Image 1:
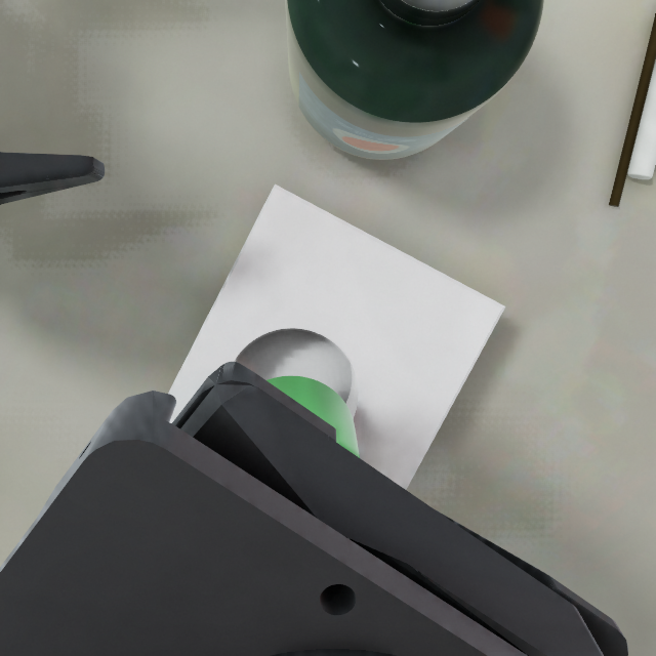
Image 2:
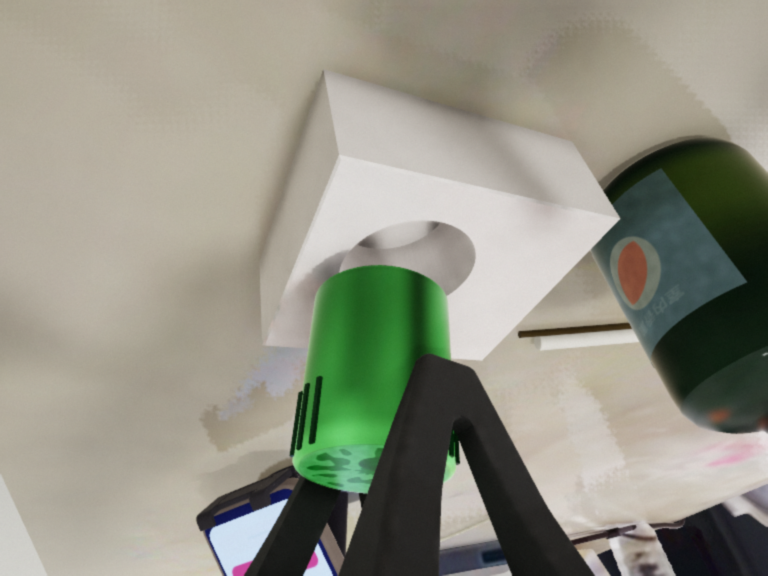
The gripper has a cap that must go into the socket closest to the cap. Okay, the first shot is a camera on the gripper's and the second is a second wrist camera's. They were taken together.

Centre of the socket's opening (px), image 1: (291, 394)
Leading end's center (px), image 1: (291, 434)
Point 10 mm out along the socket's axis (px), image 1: (291, 401)
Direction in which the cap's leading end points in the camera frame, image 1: [-0.04, -0.31, 0.95]
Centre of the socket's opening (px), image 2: (408, 270)
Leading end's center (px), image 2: (381, 306)
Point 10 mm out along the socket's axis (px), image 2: (415, 298)
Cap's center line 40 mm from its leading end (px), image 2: (375, 449)
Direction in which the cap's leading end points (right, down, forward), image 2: [0.03, -0.80, 0.60]
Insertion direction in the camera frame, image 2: [-0.17, -0.78, 0.60]
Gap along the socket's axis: 10.7 mm
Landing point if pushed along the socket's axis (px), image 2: (375, 276)
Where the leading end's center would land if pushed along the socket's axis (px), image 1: (291, 425)
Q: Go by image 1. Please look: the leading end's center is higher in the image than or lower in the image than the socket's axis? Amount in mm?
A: Lower, 9.5 mm
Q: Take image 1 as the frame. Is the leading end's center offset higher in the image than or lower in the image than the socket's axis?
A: Lower
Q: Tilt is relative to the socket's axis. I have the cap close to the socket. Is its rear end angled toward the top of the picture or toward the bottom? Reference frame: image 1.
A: Bottom
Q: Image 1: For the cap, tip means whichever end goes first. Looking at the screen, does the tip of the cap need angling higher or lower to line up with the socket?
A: Lower
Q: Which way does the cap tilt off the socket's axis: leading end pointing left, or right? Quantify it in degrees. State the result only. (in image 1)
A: 0°
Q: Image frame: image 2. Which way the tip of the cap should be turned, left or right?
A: It should be turned to the left.
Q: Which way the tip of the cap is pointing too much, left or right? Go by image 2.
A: It points too much to the right.
